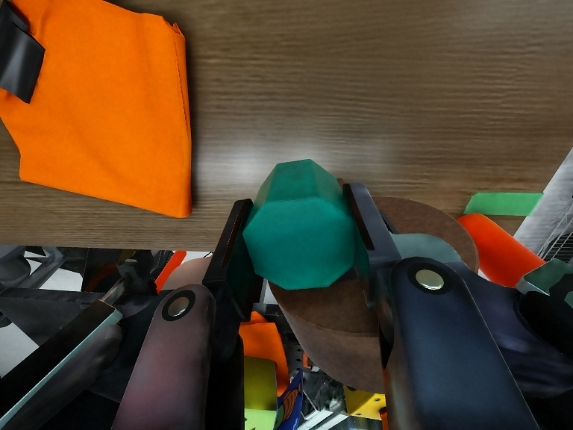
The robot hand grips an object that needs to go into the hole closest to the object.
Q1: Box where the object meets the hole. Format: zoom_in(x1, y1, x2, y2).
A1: zoom_in(140, 70, 480, 410)
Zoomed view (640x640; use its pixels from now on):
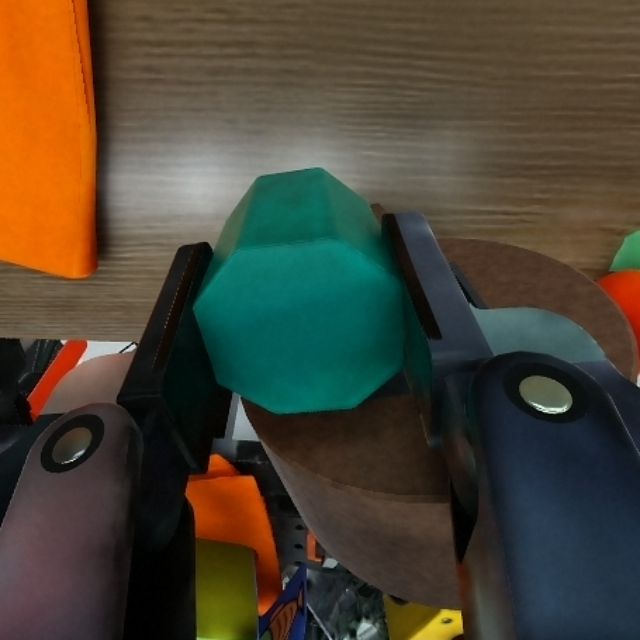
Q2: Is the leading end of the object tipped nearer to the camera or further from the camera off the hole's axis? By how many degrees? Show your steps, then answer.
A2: If it were straight, the object would be seen about 51° from end-on
It's seen about 50° from end-on
Its rear end leans 51 - 50 = 1° nearer to the camera, so its leading end points further from the camera
So: further, 1 deg
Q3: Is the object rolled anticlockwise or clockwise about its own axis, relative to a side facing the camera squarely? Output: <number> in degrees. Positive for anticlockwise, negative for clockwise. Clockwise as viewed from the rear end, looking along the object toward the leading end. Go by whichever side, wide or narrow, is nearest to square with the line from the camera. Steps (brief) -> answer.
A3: Across its leading end, its midline runs from (273, 347) to (348, 340)
Square to the camera, that would run from (273, 349) to (348, 339)
So it's rolled about 3° clockwise
So: -3
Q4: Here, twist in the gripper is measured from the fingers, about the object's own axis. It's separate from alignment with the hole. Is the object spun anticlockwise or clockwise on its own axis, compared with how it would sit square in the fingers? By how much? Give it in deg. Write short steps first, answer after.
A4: Across its leading end, its midline runs from (273, 347) to (348, 340)
Square in the fingers, that would run from (273, 347) to (348, 340)
So it's rolled about 0°
So: 0 deg
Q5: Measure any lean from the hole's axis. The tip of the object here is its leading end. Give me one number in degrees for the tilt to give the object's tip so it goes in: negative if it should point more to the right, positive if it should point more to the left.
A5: -10°
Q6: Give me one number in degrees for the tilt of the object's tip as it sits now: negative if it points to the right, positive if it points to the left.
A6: +10°
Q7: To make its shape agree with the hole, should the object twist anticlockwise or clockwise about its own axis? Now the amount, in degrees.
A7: clockwise, 1 deg
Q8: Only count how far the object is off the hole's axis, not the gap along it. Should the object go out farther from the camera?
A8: Yes
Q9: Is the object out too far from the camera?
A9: No
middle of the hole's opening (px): (400, 323)
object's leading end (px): (310, 344)
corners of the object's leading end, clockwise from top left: (276, 301), (340, 294), (361, 408), (268, 415)
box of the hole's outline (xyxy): [325, 266, 517, 399]
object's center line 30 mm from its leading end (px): (294, 231)
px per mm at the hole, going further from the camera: 2.3
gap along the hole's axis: 12.8 mm
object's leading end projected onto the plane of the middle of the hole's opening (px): (324, 381)
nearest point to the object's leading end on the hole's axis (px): (392, 286)
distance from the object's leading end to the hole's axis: 27.8 mm
